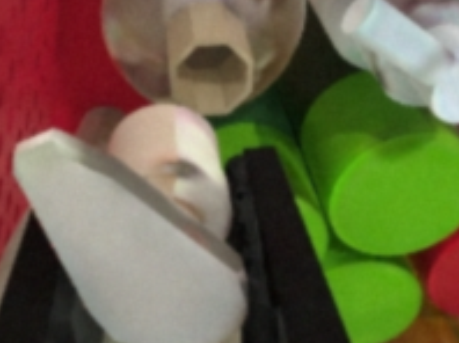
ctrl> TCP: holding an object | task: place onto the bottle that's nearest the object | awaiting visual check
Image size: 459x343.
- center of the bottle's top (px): (211, 78)
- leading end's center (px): (163, 153)
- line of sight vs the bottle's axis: 27.1°
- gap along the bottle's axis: 16.9 mm
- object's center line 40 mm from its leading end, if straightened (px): (171, 283)
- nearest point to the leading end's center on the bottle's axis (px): (219, 115)
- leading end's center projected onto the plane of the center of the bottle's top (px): (161, 113)
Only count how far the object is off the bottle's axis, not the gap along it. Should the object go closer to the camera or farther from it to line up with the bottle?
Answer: Closer
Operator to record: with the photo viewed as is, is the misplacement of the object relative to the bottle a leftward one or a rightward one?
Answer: Leftward
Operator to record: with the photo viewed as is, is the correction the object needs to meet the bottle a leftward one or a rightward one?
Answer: Rightward
